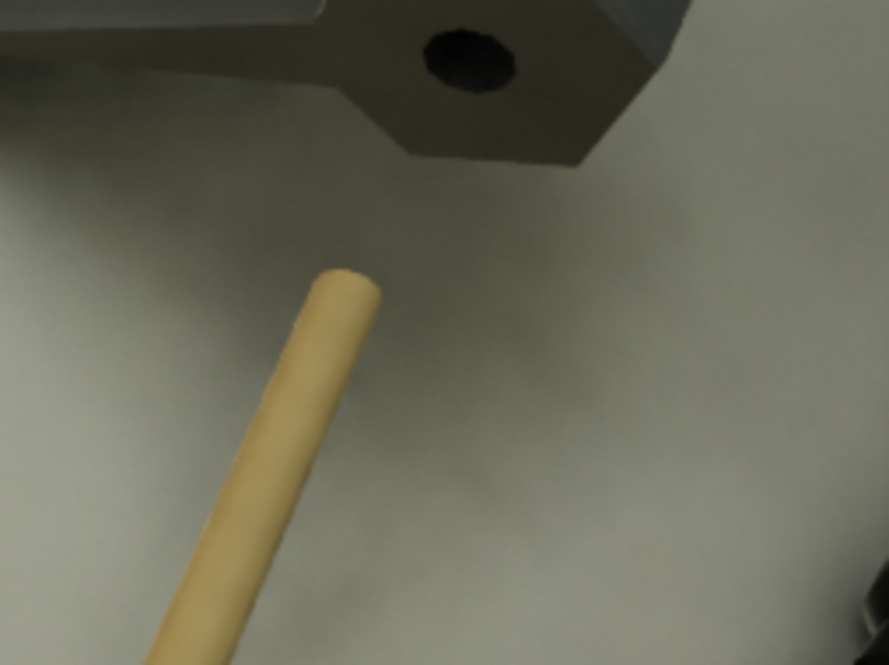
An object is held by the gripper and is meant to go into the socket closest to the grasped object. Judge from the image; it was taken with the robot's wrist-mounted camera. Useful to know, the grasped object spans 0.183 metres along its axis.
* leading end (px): (348, 292)
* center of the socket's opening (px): (469, 61)
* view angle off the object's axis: 56°
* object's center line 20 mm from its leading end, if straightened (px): (223, 573)
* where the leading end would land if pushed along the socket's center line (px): (414, 142)
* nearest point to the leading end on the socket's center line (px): (397, 223)
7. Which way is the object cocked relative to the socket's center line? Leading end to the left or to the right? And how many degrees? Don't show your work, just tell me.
0°
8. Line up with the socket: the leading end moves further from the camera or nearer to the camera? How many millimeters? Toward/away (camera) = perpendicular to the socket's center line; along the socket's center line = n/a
nearer, 9.0 mm
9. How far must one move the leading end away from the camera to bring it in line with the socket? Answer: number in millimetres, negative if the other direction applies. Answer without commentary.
-9.0
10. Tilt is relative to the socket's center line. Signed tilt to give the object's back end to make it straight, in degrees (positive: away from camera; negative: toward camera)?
+5°
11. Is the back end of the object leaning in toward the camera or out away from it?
toward
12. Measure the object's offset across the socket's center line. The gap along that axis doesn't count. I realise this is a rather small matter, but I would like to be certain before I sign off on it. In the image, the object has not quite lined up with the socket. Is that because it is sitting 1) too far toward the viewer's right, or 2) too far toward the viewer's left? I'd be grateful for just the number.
2
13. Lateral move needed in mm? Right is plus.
1.1 mm
